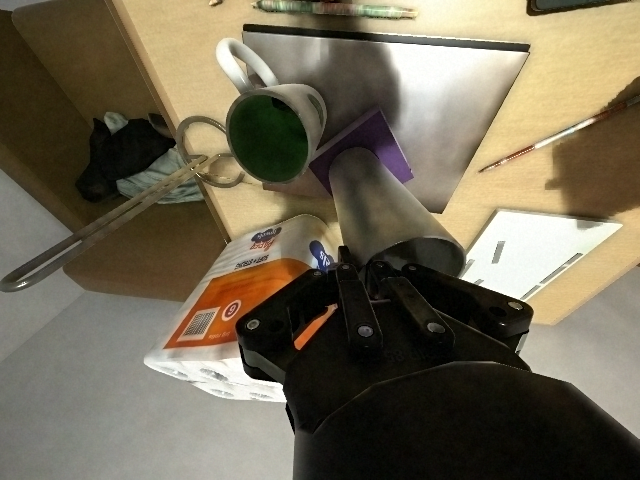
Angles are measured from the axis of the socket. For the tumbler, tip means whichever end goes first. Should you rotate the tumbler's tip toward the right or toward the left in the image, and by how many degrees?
Toward the right, 14°
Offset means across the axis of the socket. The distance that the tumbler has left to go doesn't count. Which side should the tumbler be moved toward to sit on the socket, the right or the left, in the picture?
right
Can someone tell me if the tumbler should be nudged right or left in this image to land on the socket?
It should be nudged right.
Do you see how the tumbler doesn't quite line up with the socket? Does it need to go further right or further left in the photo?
It needs to go further right.
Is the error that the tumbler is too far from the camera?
No
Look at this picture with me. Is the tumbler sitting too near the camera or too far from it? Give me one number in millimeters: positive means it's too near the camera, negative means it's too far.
+4.8 mm
